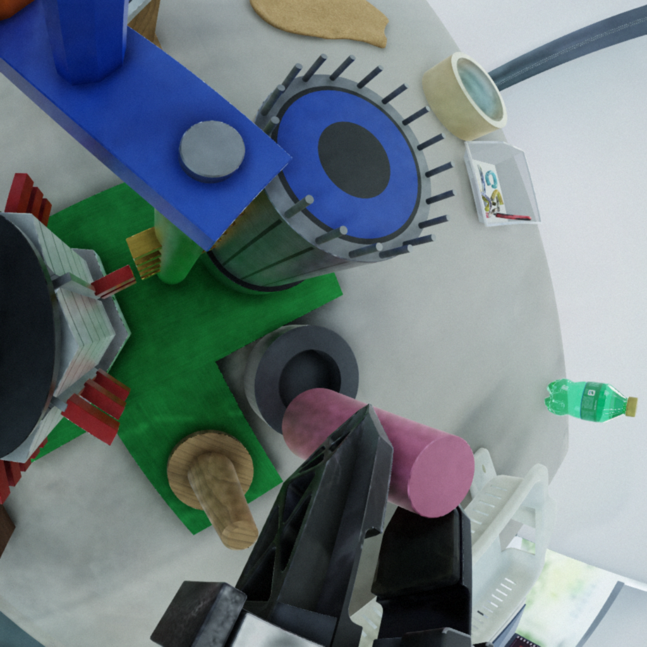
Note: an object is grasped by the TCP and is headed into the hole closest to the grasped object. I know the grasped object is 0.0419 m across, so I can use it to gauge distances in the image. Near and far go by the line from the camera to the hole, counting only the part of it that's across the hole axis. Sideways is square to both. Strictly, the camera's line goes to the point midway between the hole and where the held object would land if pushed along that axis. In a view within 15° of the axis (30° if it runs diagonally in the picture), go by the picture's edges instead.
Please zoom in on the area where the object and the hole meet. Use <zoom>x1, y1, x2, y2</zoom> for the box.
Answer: <zoom>180, 260, 520, 600</zoom>
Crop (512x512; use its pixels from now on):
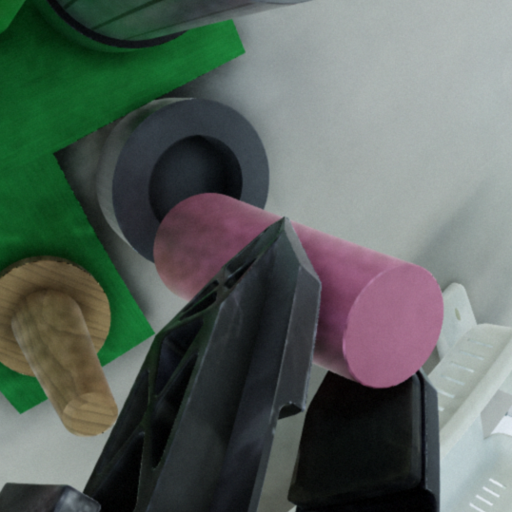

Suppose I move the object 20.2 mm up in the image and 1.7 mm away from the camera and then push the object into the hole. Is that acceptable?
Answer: Not yet. Swing the object's tail end 3° down in the image and 12° away from the camera, pivoting on its leading end. Then make that move, and slide it straight in.

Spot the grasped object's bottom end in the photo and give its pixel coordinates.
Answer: (209, 249)

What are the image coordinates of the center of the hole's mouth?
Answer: (197, 187)

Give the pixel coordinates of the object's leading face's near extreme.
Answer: (158, 226)

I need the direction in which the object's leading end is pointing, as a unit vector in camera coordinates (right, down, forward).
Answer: [-0.34, 0.14, 0.93]

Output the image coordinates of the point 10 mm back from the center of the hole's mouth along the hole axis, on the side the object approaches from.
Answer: (208, 191)

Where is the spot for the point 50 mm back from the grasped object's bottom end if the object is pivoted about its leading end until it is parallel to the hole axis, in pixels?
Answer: (292, 296)

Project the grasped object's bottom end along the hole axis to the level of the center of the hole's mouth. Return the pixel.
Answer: (173, 227)
